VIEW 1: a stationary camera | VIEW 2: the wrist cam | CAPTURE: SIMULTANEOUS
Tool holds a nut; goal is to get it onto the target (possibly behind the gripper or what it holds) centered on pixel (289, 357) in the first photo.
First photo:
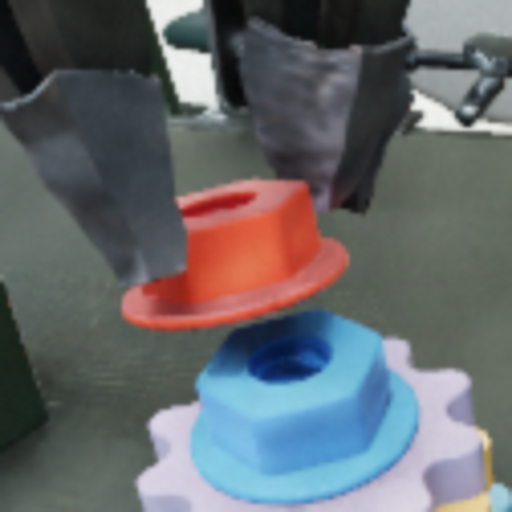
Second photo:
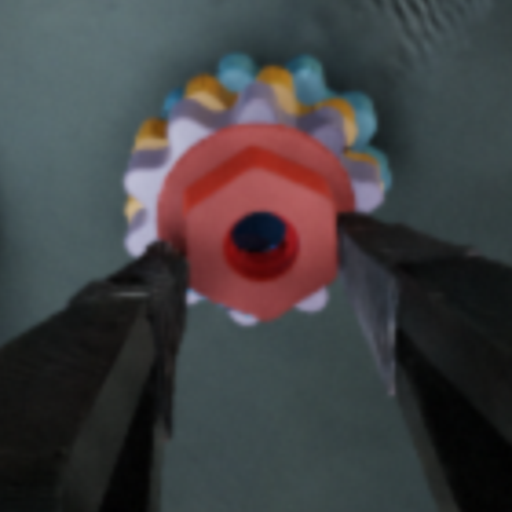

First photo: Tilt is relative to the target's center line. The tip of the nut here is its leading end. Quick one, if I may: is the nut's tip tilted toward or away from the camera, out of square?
Toward

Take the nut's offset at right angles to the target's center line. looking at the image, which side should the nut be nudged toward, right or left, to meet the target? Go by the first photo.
right

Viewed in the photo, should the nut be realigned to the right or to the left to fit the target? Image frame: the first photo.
Right

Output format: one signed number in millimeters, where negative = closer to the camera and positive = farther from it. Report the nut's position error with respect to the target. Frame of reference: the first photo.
12.7

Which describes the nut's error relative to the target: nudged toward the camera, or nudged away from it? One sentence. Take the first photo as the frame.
It's nudged away from the camera.

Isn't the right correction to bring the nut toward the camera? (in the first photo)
Yes
